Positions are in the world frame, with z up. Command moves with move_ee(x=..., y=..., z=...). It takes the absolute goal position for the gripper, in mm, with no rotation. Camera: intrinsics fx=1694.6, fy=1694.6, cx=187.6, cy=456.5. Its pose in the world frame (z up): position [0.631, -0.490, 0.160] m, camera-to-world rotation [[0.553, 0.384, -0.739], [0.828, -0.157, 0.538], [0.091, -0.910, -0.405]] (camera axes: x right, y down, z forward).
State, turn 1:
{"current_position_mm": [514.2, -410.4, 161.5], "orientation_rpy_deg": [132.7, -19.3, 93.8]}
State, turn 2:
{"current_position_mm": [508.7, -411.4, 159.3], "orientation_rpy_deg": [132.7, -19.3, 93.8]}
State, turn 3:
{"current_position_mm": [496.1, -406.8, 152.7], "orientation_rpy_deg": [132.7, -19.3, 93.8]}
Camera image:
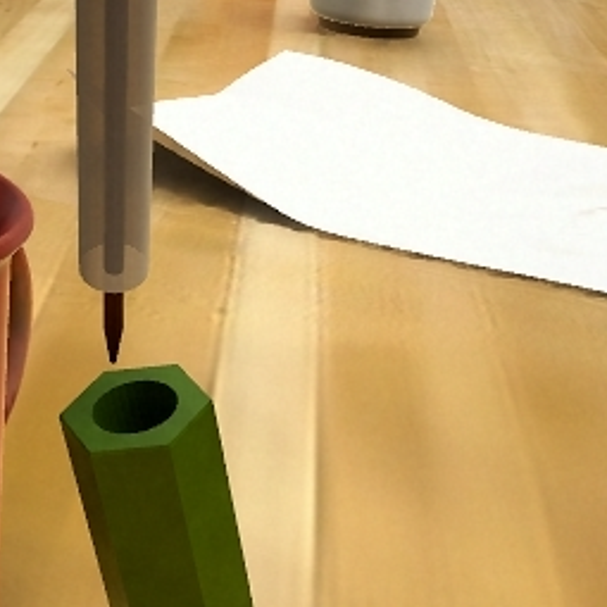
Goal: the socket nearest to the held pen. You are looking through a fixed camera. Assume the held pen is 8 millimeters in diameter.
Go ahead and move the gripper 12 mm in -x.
move_ee(x=484.1, y=-406.8, z=152.7)

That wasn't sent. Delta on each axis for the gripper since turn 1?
[-18.1, 3.6, -8.8]

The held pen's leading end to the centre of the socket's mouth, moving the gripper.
move_ee(x=502.0, y=-407.0, z=149.0)
